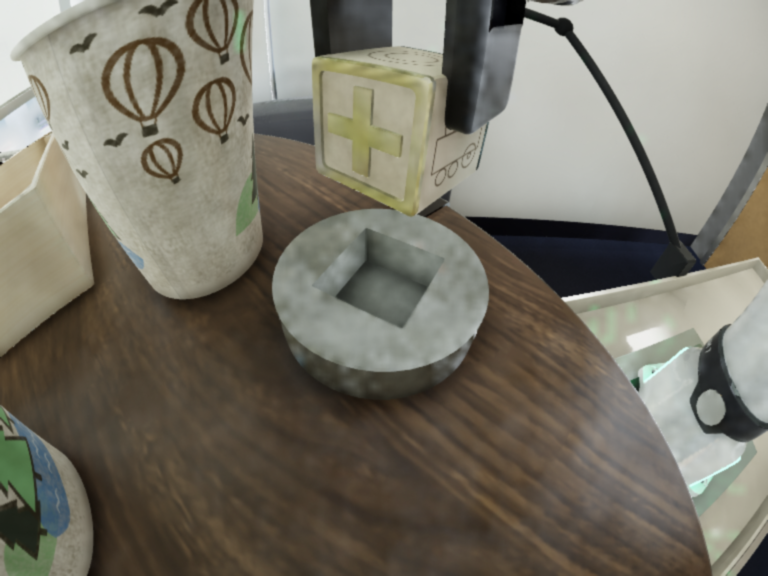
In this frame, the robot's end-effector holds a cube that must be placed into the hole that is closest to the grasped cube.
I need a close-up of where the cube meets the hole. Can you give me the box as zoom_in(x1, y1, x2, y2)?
zoom_in(130, 10, 600, 480)
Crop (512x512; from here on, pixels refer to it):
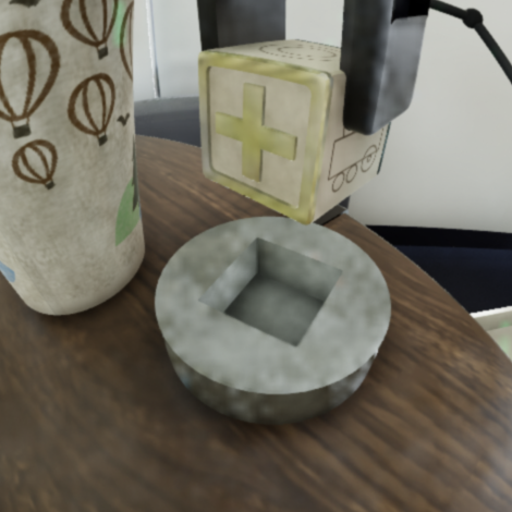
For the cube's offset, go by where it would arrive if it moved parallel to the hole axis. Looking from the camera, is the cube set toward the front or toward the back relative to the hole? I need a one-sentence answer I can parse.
It is set toward the front.
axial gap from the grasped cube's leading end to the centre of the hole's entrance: 38.4 mm
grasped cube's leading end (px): (294,174)
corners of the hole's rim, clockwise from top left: (257,237), (343,270), (296,347), (197,300)
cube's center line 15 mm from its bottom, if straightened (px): (299,114)
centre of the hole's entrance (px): (274,284)
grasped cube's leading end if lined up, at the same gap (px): (280,171)
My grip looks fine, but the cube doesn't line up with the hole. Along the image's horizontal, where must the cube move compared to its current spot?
To the left of it.
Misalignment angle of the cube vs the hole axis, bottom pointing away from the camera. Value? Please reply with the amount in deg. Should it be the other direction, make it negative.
0
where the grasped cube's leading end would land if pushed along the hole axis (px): (284,287)
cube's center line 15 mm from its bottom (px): (300,114)
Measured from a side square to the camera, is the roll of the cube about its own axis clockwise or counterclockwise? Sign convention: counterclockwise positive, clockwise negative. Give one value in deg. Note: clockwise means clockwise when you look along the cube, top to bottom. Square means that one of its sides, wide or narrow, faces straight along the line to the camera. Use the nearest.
-34
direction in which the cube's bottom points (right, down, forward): [-0.06, 0.66, 0.75]
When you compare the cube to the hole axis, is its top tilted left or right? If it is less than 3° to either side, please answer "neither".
neither
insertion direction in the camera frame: [-0.05, 0.66, 0.75]
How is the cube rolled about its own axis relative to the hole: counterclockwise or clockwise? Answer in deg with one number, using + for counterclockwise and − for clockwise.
-10
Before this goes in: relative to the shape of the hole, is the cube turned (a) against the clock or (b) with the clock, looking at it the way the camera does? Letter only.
b
